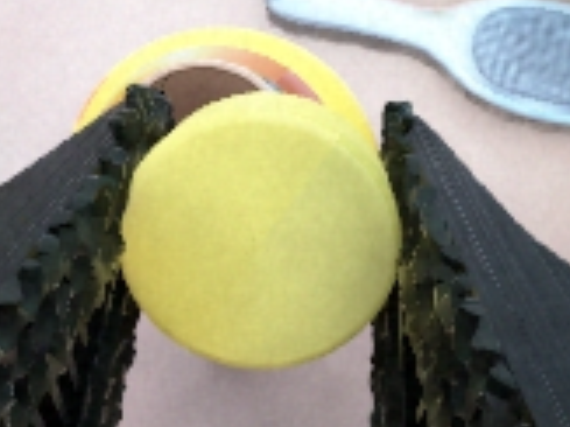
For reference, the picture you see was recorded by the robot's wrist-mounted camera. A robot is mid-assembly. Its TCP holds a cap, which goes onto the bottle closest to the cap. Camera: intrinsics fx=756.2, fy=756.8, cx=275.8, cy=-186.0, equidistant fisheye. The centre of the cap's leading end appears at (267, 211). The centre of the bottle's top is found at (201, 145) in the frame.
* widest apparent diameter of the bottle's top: 178 px
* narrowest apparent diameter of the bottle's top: 168 px
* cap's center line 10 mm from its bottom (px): (261, 231)
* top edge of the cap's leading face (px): (265, 91)
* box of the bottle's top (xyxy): [114, 62, 289, 230]
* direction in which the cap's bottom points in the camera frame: [0.06, 0.29, 0.96]
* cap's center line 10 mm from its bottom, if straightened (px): (267, 208)
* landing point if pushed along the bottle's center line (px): (266, 214)
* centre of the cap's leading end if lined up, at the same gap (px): (194, 134)
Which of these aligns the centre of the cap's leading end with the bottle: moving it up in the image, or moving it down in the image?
up
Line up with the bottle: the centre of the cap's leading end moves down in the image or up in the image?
up
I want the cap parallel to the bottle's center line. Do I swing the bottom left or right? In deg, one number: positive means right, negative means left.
-4
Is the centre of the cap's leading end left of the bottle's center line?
no
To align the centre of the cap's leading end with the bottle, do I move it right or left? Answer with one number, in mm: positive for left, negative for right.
+9
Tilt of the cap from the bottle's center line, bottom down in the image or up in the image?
up
